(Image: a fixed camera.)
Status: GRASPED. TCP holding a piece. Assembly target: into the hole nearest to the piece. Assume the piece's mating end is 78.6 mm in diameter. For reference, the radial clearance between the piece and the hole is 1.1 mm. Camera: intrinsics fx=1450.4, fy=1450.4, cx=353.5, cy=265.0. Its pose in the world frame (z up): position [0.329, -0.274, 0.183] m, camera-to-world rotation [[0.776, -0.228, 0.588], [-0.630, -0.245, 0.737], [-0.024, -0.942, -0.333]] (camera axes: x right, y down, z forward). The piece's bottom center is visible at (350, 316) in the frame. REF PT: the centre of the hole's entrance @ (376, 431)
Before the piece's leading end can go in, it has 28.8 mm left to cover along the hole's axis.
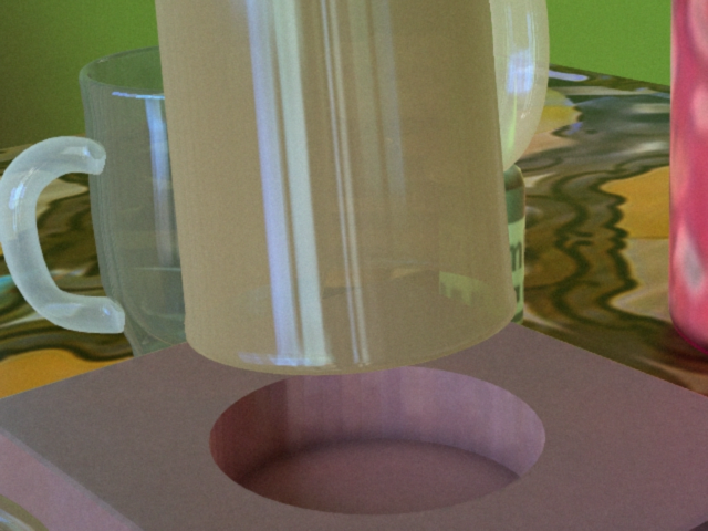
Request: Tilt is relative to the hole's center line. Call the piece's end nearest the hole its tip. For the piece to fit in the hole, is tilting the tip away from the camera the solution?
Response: Yes
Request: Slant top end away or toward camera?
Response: toward
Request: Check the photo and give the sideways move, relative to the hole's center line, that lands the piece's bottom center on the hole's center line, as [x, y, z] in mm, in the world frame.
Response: [2.0, -6.4, 0.0]
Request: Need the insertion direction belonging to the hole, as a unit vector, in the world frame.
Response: [0.00, 0.00, -1.00]
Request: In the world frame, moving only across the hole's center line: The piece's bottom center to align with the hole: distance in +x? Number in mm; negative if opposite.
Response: 2.0
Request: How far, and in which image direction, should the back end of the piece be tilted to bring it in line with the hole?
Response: 4° to the right
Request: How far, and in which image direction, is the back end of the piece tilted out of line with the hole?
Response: 4° to the left
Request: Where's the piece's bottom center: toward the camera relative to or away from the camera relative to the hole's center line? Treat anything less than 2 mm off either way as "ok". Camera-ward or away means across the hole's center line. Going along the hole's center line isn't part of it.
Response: away
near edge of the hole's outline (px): (380, 514)
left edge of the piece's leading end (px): (186, 329)
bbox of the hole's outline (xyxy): [208, 365, 545, 514]
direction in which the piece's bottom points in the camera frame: [0.09, 0.95, 0.29]
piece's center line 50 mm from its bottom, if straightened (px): (345, 111)
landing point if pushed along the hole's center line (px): (353, 425)
